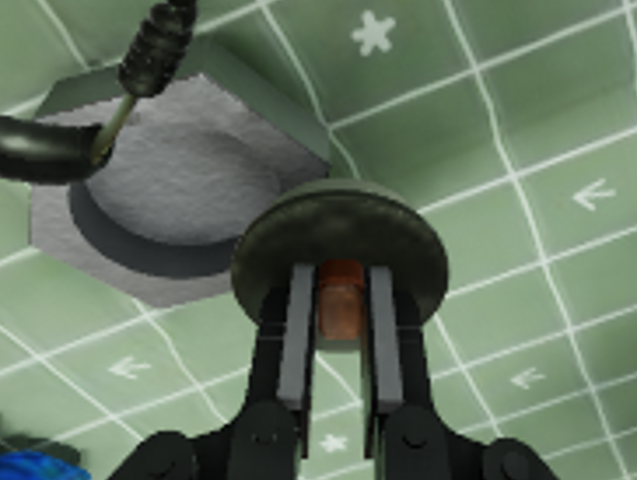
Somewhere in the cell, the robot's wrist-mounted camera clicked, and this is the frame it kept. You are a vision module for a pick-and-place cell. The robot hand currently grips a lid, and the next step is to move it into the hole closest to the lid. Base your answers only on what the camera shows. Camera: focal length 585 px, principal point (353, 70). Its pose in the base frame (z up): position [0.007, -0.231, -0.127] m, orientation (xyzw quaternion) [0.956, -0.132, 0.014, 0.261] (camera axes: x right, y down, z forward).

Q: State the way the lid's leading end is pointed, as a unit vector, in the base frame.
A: [0.08, -0.04, -1.00]
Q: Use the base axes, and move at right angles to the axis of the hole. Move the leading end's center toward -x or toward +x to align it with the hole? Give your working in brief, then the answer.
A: Move to the right ≈ -47.1 mm, along [0.93, -0.36, 0.00]
Move further from the camera ≈ -2.9 mm, along [-0.36, -0.93, 0.00]
x: -47.1 × 0.93 + -2.9 × -0.36 = -42.8 mm
=> -x
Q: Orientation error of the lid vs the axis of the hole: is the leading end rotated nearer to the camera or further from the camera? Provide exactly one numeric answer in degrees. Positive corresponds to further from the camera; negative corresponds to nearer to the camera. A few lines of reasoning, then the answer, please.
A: Leading end at (340, 243)
20 mm back along its center line: (340, 301)
If it were straight, that would be at (346, 302)
The difference has a component of 0.6 px nearer to the camera
At about 2.65 px/mm, that's 0.6 / 2.65 = 0.2 mm
Its back end leans asin(0.2 / 20) = 1° that way, so its leading end points further from the camera
=> 1
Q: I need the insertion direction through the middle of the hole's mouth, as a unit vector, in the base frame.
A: [0.00, 0.00, -1.00]
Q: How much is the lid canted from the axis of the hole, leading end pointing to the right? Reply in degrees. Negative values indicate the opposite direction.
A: 5
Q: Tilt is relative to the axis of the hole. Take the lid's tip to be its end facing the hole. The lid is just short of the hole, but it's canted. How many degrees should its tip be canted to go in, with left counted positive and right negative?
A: +5°
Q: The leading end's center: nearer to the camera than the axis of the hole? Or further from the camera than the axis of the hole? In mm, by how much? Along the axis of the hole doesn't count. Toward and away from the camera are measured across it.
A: 2.9 mm further
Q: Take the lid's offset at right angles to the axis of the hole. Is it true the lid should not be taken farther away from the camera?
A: Yes
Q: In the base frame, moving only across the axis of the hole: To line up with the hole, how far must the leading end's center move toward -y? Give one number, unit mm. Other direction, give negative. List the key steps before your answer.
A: Move to the right ≈ -47.1 mm, along [0.93, -0.36, 0.00]
Move further from the camera ≈ -2.9 mm, along [-0.36, -0.93, 0.00]
y: -47.1 × -0.36 + -2.9 × -0.93 = 19.7 mm
=> -19.7
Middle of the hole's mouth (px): (178, 207)
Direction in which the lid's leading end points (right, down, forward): [-0.01, -0.48, 0.88]
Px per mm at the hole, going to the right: 3.6
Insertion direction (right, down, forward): [-0.10, -0.50, 0.86]
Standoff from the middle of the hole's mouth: 10.4 mm
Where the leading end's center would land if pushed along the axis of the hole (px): (338, 218)
